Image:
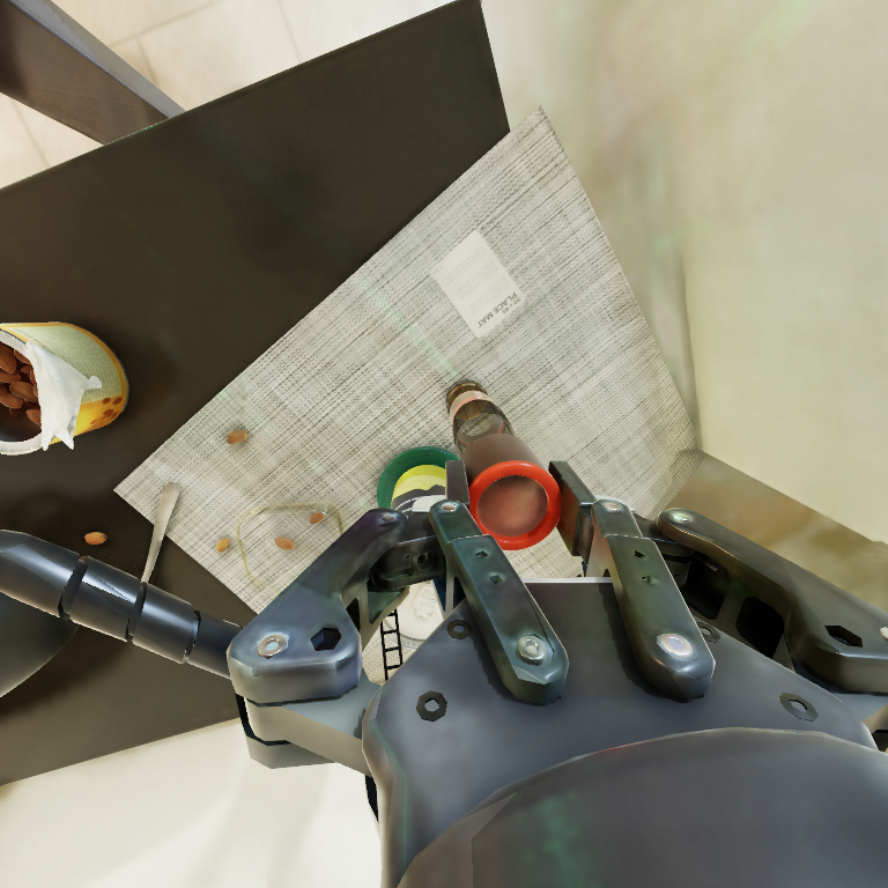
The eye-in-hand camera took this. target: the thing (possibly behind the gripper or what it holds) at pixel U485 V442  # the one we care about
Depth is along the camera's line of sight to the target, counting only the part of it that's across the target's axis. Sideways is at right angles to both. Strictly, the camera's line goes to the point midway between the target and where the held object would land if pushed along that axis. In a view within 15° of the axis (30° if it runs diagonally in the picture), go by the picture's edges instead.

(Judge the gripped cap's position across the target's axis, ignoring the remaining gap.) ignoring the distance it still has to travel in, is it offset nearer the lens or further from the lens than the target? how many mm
further from the lens, 4.3 mm
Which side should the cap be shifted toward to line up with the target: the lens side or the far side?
the lens side
